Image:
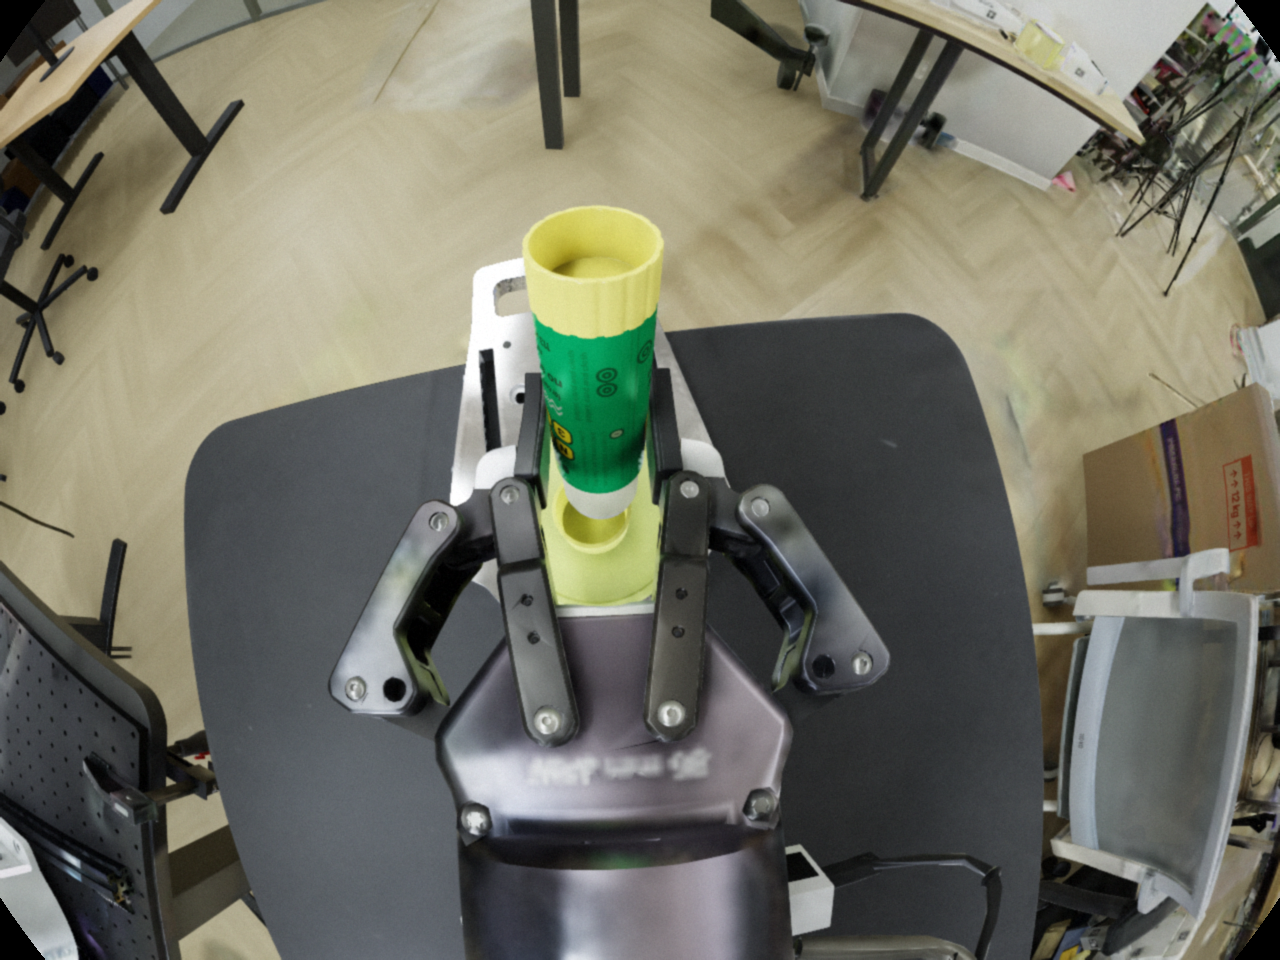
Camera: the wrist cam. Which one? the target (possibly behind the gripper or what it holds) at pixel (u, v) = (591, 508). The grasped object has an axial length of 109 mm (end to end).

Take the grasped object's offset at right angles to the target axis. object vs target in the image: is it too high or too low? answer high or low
high
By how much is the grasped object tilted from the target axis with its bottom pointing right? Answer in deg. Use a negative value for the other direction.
0
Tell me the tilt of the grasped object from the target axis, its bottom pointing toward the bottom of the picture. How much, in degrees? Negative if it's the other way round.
+17
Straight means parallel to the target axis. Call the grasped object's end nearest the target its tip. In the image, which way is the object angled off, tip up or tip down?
Tip down
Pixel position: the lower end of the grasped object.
(601, 490)
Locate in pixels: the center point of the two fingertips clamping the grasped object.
(597, 390)
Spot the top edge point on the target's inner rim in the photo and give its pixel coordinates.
(592, 473)
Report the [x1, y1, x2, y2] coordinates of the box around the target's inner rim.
[555, 473, 627, 544]
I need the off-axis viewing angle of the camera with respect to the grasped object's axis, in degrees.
29°
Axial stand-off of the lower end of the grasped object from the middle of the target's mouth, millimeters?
Can't tell exactly when looking along the axis: probably 4 to 25 mm. A side view would settle it.
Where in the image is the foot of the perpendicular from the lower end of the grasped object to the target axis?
(590, 505)
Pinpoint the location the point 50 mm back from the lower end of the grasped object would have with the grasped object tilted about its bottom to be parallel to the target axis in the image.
(597, 454)
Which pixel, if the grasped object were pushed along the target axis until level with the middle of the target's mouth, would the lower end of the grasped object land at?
(601, 493)
